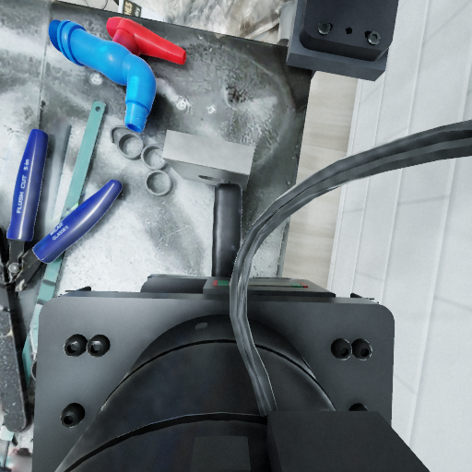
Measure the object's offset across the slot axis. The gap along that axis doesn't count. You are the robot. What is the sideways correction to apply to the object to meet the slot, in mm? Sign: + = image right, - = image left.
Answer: -11 mm
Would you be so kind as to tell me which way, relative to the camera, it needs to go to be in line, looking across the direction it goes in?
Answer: Away from the camera
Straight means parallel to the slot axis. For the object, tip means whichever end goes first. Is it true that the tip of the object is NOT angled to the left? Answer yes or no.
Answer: no
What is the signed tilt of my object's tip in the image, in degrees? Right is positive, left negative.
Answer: -9°
